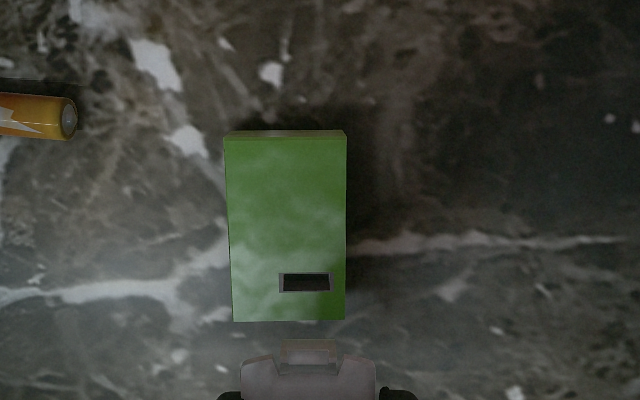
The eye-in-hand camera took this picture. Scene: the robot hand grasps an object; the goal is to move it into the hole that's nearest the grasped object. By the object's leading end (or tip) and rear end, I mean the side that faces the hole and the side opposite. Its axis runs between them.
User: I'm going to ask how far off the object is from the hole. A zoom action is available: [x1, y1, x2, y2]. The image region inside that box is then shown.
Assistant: [200, 220, 380, 400]
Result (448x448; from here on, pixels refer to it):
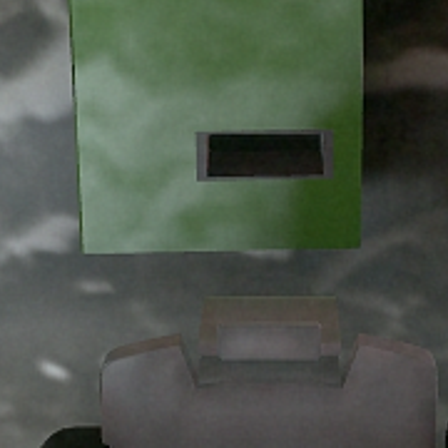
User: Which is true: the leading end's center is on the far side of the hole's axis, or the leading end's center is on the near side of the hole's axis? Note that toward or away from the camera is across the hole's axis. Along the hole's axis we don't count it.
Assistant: far side
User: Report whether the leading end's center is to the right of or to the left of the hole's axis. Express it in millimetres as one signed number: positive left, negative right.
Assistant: -0.3
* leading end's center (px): [270, 302]
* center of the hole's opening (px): [265, 155]
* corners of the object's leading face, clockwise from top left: [204, 291], [335, 291], [335, 314], [205, 314]
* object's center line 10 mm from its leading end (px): [269, 371]
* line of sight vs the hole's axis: 23°
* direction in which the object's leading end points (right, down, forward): [-0.02, -0.23, 0.97]
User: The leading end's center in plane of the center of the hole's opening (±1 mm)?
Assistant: no
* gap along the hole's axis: 23.0 mm
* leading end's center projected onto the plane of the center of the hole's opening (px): [268, 182]
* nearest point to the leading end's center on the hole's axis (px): [266, 270]
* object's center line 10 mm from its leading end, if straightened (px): [271, 373]
